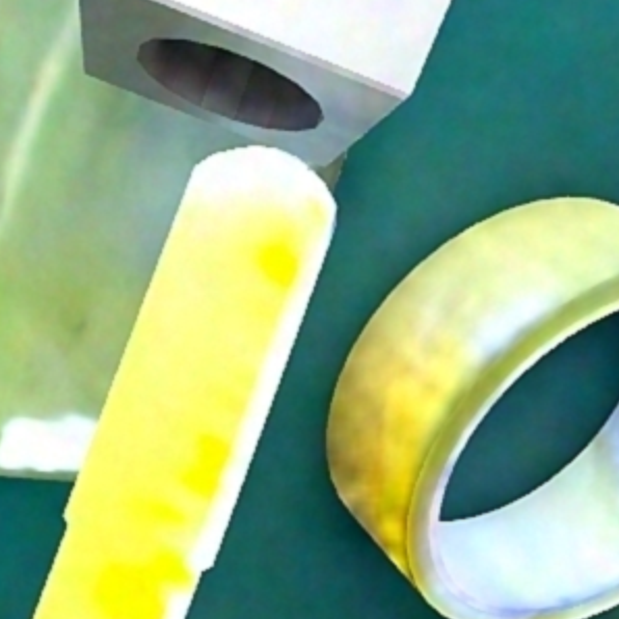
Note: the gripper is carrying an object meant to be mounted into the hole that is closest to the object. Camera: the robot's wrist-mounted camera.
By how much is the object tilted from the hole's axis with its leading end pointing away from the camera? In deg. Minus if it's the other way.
22
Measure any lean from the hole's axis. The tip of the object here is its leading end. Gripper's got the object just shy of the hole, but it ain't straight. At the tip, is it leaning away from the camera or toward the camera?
Away
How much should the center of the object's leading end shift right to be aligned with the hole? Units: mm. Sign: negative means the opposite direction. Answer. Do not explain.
-9.7
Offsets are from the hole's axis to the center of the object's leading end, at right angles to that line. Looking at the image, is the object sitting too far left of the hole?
No
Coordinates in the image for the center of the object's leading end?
(268, 184)
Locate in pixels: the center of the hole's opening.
(228, 88)
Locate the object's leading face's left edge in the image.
(207, 161)
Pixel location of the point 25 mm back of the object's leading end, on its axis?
(207, 349)
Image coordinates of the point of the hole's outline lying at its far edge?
(221, 116)
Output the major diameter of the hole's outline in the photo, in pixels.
199
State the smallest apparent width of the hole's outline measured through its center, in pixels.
64
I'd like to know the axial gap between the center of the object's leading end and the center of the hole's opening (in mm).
9.1
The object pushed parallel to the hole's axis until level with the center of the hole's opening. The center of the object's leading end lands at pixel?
(296, 112)
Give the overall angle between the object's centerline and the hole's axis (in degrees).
22
